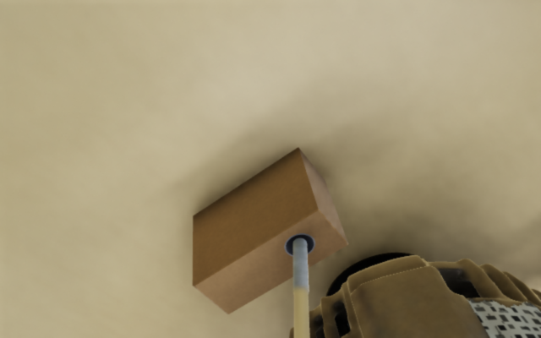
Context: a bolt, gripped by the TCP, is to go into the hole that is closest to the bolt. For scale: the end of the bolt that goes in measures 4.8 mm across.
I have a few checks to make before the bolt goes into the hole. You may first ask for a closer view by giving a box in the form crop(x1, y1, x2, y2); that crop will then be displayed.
crop(260, 210, 370, 320)
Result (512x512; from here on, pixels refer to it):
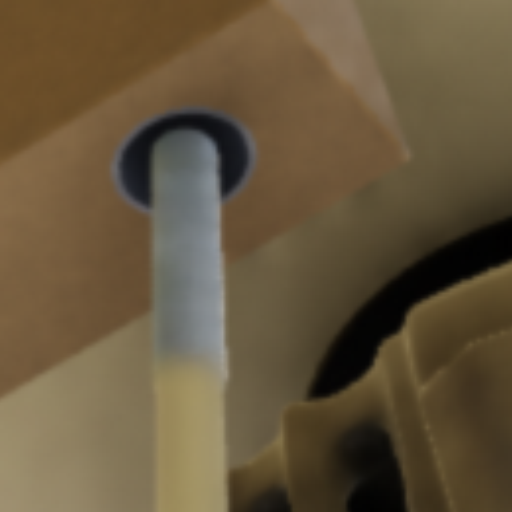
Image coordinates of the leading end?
(184, 149)
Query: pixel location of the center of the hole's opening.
(184, 163)
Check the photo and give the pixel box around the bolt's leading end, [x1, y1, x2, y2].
[151, 122, 216, 174]
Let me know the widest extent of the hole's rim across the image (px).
132
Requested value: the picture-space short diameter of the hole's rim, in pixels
97
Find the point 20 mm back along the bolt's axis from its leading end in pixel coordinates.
(188, 336)
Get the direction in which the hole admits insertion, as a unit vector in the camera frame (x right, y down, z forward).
[-0.12, -0.55, 0.83]
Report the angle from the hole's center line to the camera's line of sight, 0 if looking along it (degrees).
43
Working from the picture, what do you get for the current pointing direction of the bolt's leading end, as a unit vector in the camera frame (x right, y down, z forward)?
[0.04, -0.49, 0.87]
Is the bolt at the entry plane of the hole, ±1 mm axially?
yes
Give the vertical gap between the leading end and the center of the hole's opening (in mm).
0.8
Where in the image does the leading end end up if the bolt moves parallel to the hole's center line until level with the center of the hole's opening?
(182, 142)
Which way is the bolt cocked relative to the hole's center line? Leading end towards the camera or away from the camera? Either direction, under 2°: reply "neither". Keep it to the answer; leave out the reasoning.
away
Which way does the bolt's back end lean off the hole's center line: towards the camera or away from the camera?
towards
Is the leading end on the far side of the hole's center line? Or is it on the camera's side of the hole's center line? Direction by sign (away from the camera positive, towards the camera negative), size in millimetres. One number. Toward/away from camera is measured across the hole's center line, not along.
-2.1
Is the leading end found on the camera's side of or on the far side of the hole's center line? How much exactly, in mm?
2.1 mm to the camera's side
